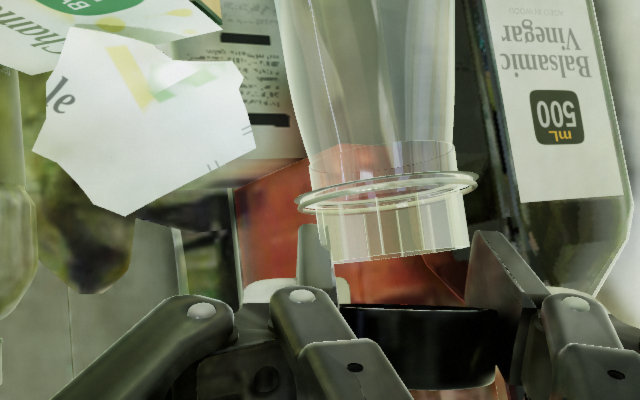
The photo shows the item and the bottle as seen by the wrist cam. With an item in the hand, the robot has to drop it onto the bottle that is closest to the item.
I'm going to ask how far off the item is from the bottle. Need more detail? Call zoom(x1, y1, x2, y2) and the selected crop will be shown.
zoom(290, 130, 560, 400)
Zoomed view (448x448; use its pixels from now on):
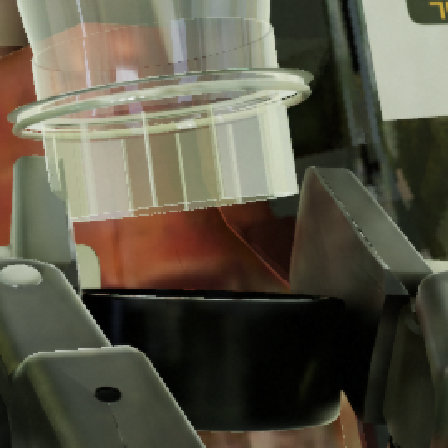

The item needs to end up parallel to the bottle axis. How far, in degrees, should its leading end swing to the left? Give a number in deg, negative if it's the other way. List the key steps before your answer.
Leading end at (194, 292)
10 mm back along its center line: (193, 365)
If it were straight, that would be at (203, 365)
The difference has a component of 10.4 px to the left
At about 7.25 px/mm, that's 10.4 / 7.25 = 1.4 mm
Its rear end leans asin(1.4 / 10) = 8° that way, so its leading end points to the right
Final answer: 8

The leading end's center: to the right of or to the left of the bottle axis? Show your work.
Leading end at (194, 292), bottle at (172, 208)
Gap along the axis ≈ 12.0 mm
Pushed straight on, it lands at (183, 207)
Its miss has a component of 11.4 px to the right
Scale that way ≈ 7.12 px/mm
Offset = 11.4 / 7.12 = 1.6 mm
Final answer: right
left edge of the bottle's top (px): (50, 223)
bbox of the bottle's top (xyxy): [52, 193, 295, 223]
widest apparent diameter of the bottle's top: 245 px
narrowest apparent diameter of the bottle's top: 8 px
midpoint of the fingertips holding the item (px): (174, 214)
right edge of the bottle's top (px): (296, 194)
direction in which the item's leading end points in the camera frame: [0.03, -0.99, 0.12]
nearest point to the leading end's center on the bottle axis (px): (183, 293)
